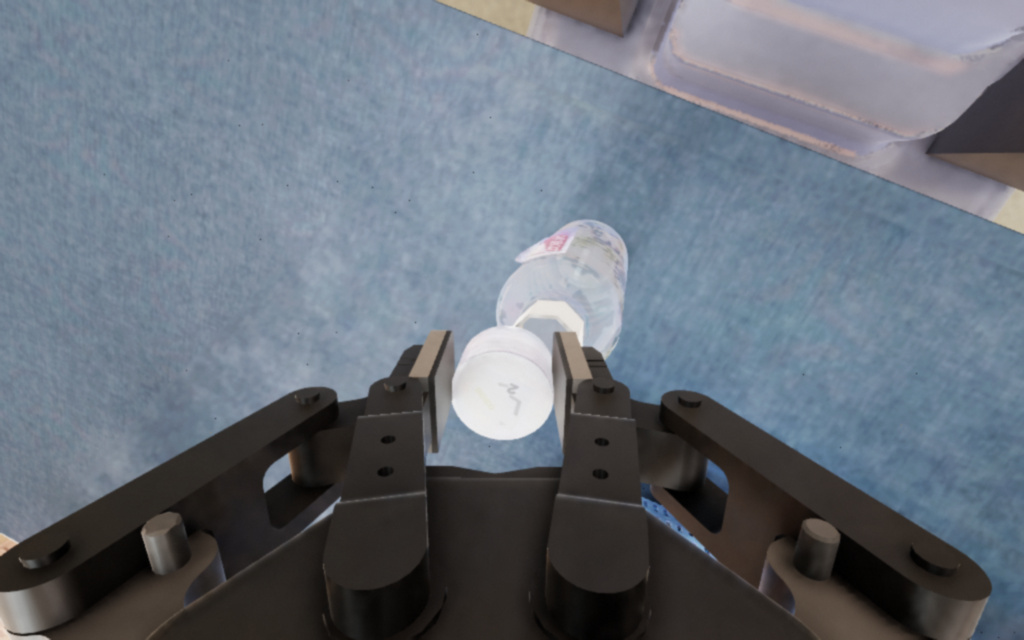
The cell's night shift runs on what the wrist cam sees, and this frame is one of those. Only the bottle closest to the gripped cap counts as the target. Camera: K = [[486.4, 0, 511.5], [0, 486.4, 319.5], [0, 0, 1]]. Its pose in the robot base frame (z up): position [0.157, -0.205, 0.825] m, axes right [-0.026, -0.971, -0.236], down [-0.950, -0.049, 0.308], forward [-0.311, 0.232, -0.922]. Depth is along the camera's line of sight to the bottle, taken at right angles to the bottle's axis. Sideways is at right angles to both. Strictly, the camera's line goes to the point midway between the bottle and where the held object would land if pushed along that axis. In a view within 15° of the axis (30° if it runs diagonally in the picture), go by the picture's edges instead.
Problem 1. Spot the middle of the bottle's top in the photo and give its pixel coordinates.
x=542, y=348
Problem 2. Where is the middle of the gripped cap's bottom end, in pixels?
x=507, y=367
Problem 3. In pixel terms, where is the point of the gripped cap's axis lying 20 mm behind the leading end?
x=501, y=396
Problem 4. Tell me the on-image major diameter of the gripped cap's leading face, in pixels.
92 px
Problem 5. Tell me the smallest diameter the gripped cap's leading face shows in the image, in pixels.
81 px
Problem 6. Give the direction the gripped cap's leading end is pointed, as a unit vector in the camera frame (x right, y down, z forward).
[0.08, -0.37, 0.92]
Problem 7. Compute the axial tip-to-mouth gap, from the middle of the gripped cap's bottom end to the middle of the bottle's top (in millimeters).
8.9 mm
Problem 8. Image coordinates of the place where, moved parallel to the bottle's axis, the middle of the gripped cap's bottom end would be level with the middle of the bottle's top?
x=513, y=357
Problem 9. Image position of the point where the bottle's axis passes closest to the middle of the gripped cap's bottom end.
x=537, y=357
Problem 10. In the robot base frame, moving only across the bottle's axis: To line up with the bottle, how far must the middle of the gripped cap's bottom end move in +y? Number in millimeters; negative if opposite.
-11.0
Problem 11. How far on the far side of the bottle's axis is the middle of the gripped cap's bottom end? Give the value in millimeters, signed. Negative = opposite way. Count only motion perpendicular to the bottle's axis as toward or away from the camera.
9.1
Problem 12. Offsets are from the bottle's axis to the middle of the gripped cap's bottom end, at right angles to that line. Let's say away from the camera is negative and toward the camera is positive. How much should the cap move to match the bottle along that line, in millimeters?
+9.1 mm
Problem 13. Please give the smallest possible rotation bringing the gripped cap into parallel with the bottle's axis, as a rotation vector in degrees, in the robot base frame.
[-9, 4, 0]
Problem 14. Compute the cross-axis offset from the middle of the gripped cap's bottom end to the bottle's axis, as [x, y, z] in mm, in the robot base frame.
[4.5, -11.0, 0.0]
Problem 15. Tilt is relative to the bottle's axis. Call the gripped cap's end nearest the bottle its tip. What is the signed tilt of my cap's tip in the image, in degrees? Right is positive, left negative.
-10°
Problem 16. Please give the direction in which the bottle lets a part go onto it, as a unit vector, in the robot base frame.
[0.00, 0.00, -1.00]
